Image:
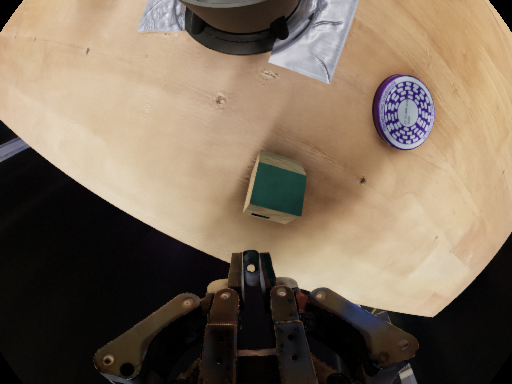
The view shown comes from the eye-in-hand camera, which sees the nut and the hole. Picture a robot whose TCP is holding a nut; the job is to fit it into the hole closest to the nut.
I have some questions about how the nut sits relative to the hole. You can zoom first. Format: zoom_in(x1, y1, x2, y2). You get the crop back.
zoom_in(200, 170, 320, 290)
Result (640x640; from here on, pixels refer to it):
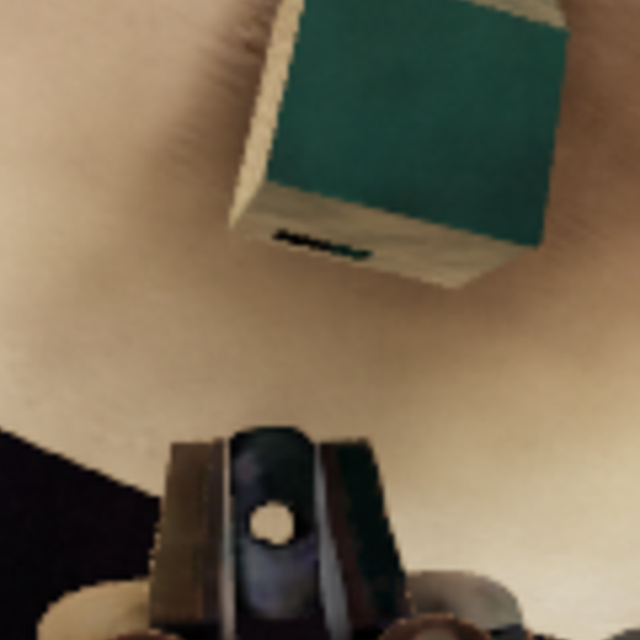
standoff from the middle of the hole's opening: 25 mm
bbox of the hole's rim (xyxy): [270, 229, 375, 261]

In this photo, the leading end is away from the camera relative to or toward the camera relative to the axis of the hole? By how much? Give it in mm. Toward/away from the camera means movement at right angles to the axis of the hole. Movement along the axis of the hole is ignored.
Unclear from this view: probably between 2 mm toward and 11 mm away. A closer look or another angle would help.
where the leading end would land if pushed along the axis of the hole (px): [305, 246]
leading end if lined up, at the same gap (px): [284, 429]
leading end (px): [266, 427]
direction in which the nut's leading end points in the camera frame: [-0.05, -0.95, 0.32]

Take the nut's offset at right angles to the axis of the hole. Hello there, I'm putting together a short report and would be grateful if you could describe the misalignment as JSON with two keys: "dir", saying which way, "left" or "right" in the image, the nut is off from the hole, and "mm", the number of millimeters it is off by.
{"dir": "left", "mm": 2}

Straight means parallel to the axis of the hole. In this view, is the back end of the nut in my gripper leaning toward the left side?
No

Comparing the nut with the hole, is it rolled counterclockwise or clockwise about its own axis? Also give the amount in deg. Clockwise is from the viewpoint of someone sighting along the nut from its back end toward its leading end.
Unclear from this view: probably between 6.0 degrees clockwise and 22.0 degrees counterclockwise. A closer look or another angle would help.
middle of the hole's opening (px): [322, 246]
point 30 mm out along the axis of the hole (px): [276, 464]
